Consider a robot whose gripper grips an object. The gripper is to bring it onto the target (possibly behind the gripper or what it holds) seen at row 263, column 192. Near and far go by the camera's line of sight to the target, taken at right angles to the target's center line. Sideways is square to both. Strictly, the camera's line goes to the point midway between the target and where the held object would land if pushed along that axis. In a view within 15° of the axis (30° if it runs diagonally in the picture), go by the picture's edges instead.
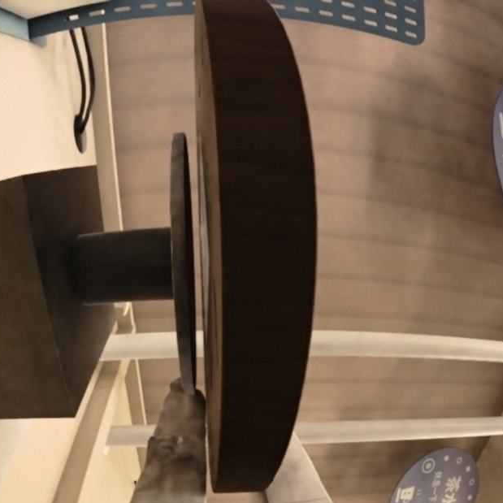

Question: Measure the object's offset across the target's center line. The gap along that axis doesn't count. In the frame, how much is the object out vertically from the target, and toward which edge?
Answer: 5.9 mm, toward the top edge
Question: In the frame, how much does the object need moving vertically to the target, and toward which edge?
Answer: 5.9 mm, toward the bottom edge
